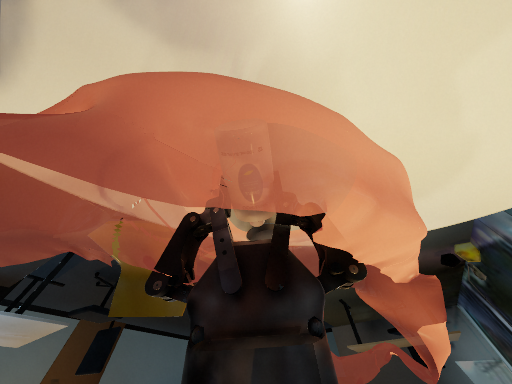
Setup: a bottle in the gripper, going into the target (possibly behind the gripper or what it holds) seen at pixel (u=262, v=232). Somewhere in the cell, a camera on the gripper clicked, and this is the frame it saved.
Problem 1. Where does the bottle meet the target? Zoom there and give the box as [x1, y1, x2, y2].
[200, 170, 300, 270]
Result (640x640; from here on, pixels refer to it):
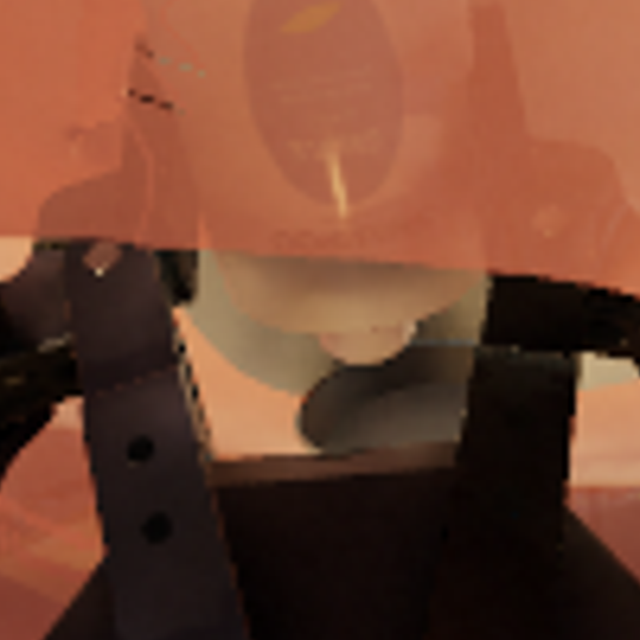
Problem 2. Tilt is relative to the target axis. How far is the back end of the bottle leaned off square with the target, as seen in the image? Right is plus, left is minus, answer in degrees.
9°
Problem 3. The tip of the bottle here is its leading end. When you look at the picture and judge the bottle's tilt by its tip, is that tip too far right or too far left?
The tip is too far left.
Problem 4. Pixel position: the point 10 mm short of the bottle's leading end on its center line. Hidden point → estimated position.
(359, 287)
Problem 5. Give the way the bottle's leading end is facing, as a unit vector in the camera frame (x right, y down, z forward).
[0.13, 0.77, 0.63]
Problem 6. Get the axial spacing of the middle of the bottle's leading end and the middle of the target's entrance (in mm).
26.2 mm
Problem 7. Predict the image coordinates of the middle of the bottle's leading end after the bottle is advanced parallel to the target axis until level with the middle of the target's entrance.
(401, 407)
